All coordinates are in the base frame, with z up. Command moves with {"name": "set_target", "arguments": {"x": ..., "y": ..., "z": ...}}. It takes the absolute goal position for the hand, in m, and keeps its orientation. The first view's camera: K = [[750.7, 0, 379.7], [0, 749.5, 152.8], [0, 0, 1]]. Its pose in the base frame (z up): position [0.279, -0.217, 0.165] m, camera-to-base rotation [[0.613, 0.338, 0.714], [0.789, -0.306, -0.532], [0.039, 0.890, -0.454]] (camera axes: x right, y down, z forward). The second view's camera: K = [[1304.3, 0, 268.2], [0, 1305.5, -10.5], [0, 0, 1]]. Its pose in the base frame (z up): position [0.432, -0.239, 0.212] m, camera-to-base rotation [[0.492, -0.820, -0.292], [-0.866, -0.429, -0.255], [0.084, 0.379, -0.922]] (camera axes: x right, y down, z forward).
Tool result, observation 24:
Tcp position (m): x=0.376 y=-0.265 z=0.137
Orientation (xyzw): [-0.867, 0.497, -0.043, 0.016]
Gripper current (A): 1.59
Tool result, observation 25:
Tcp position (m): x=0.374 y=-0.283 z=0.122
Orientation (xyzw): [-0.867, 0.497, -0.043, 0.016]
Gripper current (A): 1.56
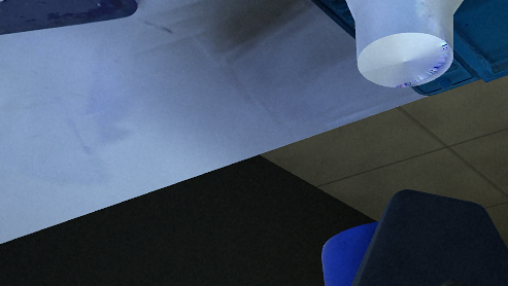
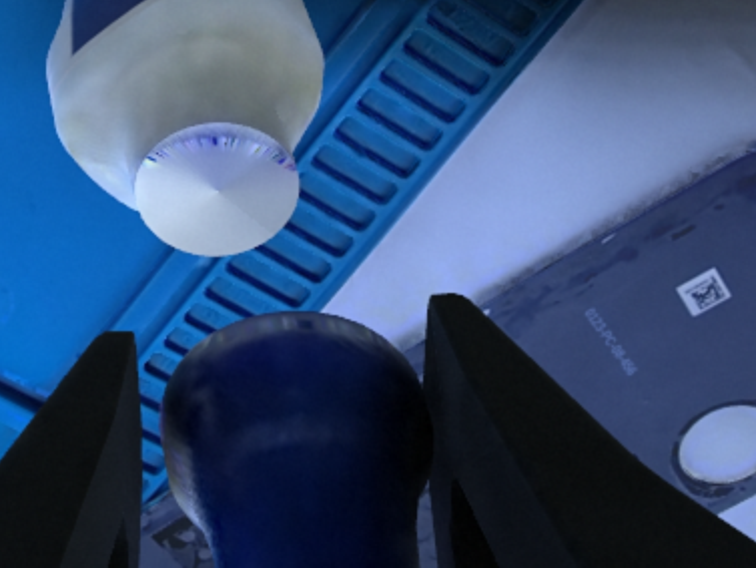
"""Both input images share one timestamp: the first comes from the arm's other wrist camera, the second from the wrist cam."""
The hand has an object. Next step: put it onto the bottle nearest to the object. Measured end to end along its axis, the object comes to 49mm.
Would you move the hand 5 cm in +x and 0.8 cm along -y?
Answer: {"name": "set_target", "arguments": {"x": 0.424, "y": -0.291, "z": 0.122}}

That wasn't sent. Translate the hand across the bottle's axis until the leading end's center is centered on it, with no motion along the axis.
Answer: {"name": "set_target", "arguments": {"x": 0.374, "y": -0.278, "z": 0.122}}

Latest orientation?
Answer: [-0.867, 0.497, -0.043, 0.016]
